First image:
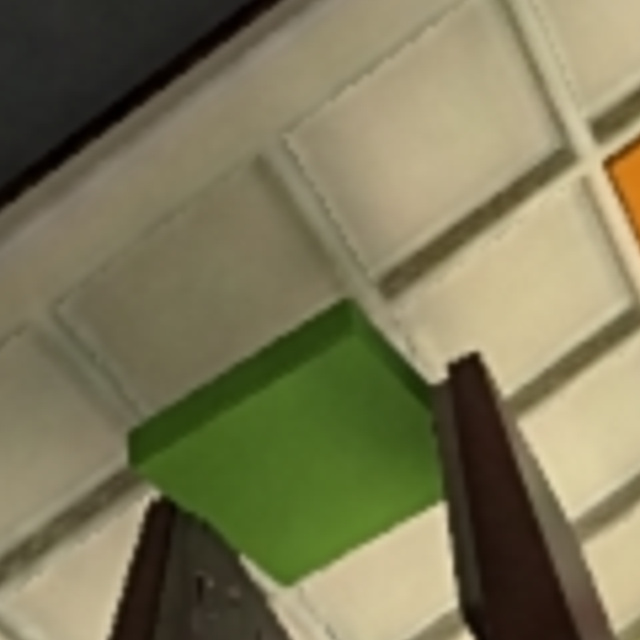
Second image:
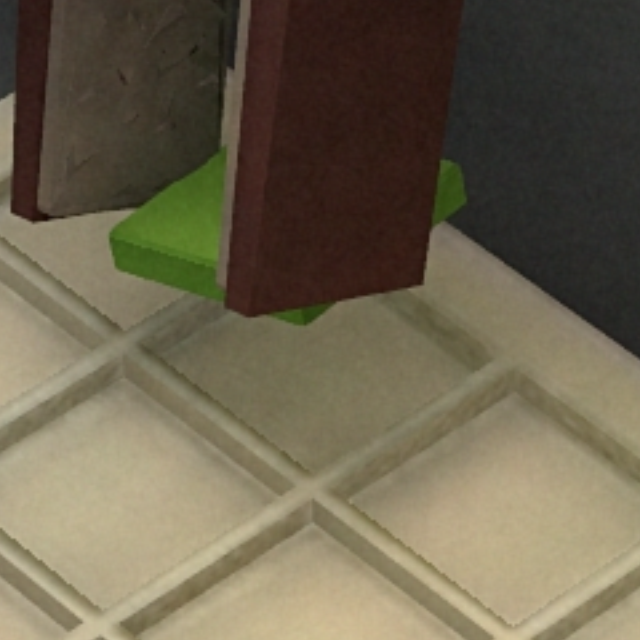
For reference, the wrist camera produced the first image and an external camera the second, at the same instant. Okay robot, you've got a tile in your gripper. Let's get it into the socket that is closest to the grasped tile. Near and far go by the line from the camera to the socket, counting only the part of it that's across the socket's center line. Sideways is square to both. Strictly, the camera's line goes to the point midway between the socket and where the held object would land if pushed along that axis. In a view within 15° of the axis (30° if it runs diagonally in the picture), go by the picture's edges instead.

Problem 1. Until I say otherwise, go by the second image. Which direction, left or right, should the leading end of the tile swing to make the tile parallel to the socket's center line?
left

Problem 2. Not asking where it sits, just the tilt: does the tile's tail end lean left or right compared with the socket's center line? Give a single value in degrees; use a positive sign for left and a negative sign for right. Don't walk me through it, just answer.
10

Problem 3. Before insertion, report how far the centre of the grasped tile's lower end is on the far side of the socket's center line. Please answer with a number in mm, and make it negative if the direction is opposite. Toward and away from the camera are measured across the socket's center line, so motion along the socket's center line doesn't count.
-3.1

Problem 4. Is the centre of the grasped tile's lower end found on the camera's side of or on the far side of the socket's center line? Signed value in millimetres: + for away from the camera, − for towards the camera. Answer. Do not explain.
-3.1

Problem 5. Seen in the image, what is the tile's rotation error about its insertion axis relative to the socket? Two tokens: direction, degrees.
anticlockwise 9

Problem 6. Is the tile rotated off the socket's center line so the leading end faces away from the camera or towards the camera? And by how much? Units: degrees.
12° towards

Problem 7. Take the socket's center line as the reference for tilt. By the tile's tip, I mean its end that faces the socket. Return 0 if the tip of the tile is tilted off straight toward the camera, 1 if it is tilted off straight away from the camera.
0
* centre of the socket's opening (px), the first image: x=217, y=311
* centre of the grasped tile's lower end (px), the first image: x=309, y=438
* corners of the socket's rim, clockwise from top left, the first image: x=47, y=305, x=265, y=149, x=371, y=316, x=175, y=455
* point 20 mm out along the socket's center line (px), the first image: x=290, y=419
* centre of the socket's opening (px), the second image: x=319, y=349
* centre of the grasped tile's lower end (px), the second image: x=290, y=234
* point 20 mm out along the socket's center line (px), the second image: x=320, y=208
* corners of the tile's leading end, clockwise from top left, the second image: x=113, y=268, x=277, y=146, x=469, y=200, x=304, y=327
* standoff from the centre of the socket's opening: 19.3 mm
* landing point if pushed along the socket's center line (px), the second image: x=291, y=369
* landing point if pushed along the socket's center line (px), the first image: x=238, y=334

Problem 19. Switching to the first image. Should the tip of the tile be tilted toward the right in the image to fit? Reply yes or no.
no

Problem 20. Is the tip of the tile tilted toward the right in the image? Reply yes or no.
yes
